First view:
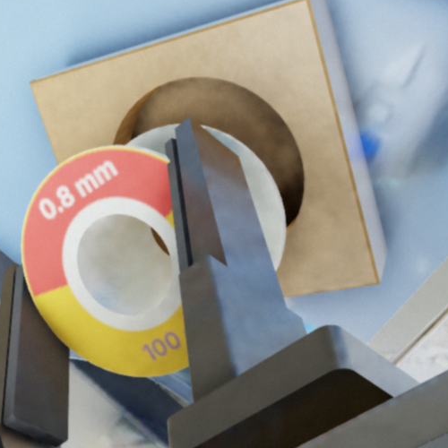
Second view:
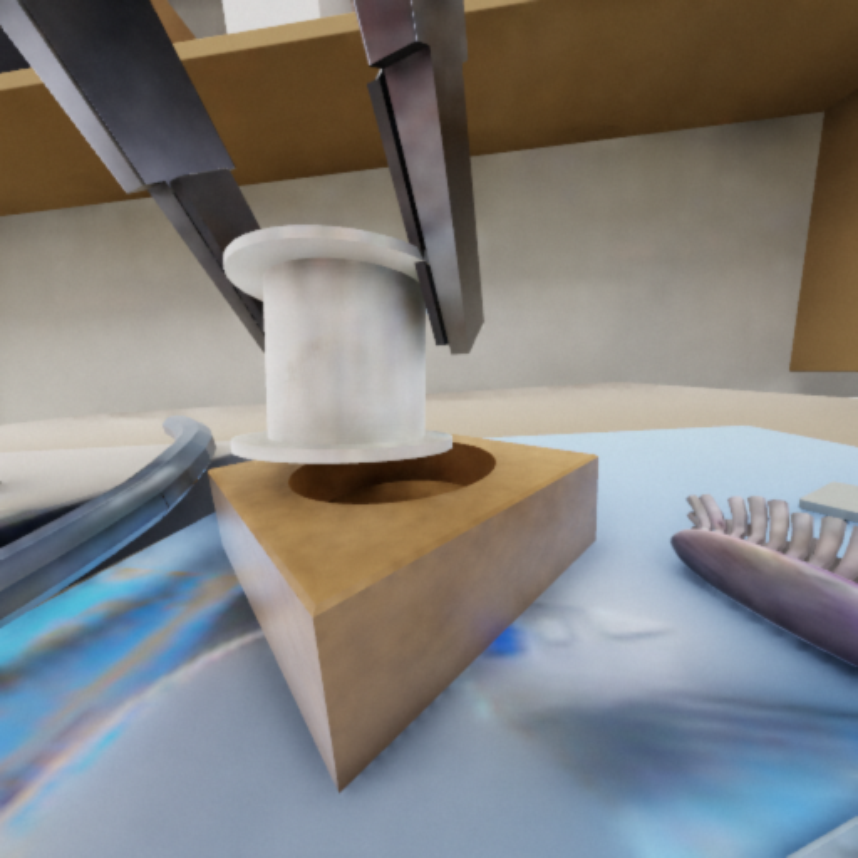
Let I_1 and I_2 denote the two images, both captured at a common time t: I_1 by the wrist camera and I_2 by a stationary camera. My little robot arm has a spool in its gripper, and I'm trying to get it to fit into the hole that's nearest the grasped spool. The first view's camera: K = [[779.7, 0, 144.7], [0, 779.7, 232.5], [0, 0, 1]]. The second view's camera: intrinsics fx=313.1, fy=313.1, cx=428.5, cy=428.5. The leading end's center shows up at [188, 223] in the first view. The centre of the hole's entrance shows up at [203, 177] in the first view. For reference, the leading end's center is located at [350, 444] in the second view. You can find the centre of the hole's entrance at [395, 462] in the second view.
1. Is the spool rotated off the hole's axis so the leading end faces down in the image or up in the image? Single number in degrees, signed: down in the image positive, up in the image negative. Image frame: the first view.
6.3
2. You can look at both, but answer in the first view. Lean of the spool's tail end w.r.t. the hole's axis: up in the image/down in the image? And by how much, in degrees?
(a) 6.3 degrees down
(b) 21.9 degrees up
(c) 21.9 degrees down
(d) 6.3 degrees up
d
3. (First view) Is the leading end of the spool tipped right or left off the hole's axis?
Right
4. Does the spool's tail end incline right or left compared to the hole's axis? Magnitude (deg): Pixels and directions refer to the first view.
Left, 3.5 degrees
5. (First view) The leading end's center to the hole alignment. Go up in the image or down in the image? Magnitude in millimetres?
Up, 10.3 mm
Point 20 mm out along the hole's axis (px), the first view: [178, 203]
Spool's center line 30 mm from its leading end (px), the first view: [139, 255]
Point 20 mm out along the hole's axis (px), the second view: [388, 384]
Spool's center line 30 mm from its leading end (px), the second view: [349, 319]
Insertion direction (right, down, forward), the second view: [0.07, 0.98, 0.18]
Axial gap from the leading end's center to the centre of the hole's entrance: 6.2 mm
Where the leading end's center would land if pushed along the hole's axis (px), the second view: [353, 468]
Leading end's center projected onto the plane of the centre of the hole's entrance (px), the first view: [195, 214]
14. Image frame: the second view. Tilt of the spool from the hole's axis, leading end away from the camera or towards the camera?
Towards
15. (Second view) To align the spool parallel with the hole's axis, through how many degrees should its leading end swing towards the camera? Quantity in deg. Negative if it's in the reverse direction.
-4.7
